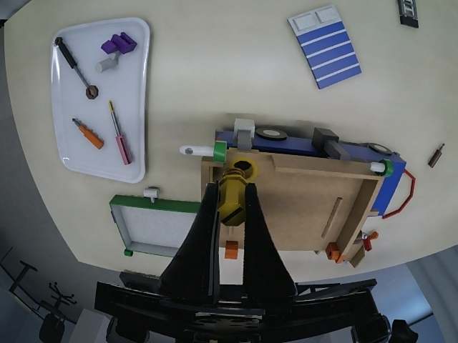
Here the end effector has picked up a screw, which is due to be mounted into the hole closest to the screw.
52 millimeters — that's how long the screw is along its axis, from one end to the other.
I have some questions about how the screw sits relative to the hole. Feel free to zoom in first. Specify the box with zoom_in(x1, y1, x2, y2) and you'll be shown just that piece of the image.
zoom_in(180, 90, 280, 190)
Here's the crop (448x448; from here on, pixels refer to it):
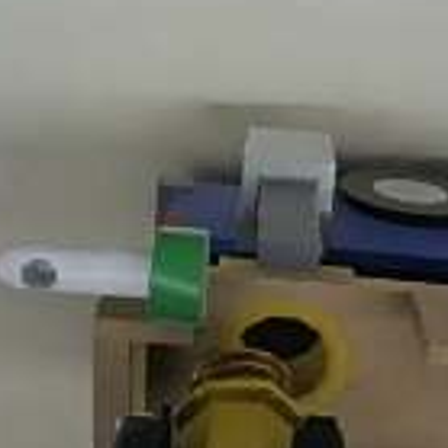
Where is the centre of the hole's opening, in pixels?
[280, 362]
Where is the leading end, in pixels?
[241, 380]
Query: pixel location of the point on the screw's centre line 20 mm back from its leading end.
[238, 437]
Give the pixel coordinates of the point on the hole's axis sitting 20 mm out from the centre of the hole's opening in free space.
[280, 414]
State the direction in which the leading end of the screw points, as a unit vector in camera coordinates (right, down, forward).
[0.05, -0.47, 0.88]
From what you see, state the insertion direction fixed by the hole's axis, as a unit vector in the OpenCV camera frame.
[0.05, -0.47, 0.88]
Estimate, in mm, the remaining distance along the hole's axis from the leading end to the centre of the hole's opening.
14.6 mm
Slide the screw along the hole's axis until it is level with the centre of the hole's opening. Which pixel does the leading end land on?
[244, 344]
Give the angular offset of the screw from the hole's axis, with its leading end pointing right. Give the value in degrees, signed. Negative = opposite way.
0
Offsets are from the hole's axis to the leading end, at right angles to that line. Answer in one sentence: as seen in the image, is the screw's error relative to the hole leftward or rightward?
Its error is leftward.
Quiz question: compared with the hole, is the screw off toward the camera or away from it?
Toward it
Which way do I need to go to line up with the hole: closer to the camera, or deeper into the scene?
Deeper into the scene.
